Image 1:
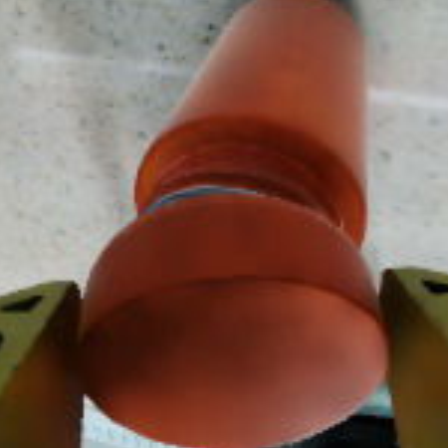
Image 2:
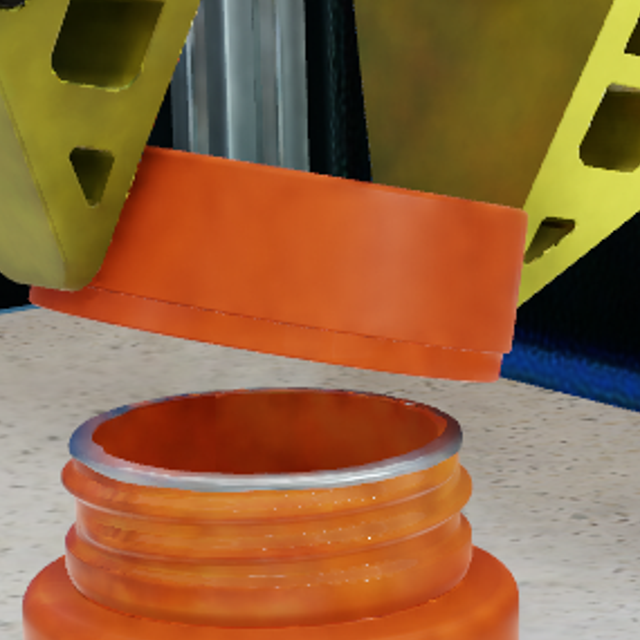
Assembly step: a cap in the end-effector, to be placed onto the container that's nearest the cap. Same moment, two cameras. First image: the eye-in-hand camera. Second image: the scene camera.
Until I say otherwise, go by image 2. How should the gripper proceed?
Tilt the cap's tail end 11° left and 9° closer to the camera, pivoting on its leading end. Move the cap 3.0 mm closer to the camera. Then slide it straight on.
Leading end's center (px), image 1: (229,301)
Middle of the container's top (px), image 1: (229,274)
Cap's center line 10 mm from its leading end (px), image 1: (231,344)
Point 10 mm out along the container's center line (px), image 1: (218,312)
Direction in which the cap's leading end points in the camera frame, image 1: [-0.08, -0.48, 0.88]
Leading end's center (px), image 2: (262,340)
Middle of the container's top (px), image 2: (265,429)
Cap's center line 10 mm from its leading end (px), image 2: (278,247)
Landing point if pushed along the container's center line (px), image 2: (265,423)
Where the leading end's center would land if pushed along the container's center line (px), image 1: (239,267)
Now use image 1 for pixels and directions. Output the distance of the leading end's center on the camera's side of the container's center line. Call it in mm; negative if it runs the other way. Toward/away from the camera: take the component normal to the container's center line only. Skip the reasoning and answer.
+2.7
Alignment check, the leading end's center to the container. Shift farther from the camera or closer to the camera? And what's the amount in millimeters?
2.7 mm farther
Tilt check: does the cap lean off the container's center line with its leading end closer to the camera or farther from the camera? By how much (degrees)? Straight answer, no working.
3° farther
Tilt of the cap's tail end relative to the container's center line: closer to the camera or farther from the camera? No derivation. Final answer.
Closer
